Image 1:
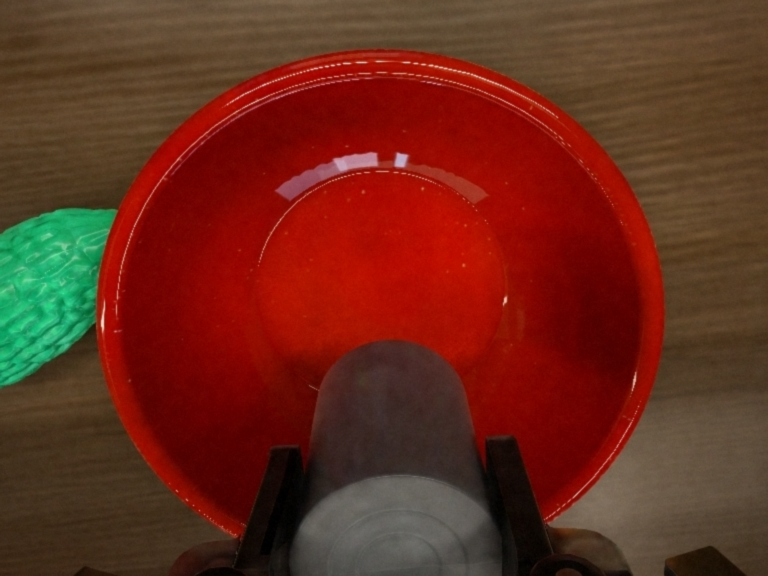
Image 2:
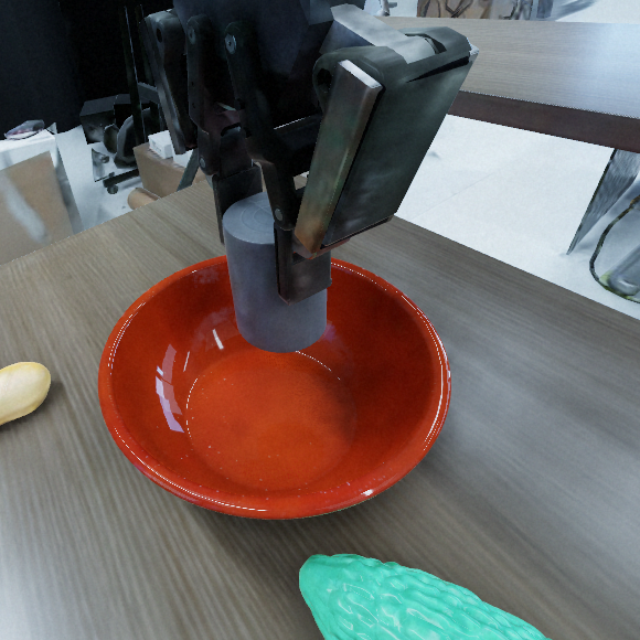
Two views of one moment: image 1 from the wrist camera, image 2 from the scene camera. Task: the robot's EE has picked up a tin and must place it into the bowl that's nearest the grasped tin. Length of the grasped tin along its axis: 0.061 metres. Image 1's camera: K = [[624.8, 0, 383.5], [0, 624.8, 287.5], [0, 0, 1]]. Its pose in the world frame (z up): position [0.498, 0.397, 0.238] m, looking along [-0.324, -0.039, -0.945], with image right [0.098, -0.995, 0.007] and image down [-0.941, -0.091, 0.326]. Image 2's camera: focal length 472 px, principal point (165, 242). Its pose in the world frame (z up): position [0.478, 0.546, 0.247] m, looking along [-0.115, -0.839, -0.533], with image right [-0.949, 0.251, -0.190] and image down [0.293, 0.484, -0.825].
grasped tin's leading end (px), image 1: (392, 407)
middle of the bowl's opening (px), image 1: (381, 353)
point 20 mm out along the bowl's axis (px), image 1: (381, 386)
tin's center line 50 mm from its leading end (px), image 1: (396, 531)
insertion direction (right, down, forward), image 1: [-0.01, -0.33, 0.95]
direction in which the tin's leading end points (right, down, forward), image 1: [0.00, -0.34, 0.94]
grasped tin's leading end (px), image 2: (280, 320)
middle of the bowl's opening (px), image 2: (258, 343)
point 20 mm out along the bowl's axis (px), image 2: (254, 312)
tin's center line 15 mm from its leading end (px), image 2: (279, 297)
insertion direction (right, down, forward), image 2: [0.19, 0.82, 0.53]
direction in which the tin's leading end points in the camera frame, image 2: [0.18, 0.83, 0.53]
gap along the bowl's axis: 4.9 mm
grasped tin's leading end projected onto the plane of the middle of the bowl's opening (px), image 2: (281, 328)
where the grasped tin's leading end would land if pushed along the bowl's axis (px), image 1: (392, 398)
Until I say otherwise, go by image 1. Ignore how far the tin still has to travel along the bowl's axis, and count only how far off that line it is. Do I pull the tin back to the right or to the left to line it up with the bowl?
left
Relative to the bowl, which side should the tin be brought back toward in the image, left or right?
Left
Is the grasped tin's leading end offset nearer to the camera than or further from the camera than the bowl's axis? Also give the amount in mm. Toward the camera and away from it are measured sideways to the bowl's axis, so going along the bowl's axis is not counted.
further, 14.6 mm
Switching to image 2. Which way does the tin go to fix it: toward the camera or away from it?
Toward the camera, 9.4 mm.
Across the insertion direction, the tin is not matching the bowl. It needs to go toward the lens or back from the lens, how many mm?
Toward the lens, 9.4 mm.
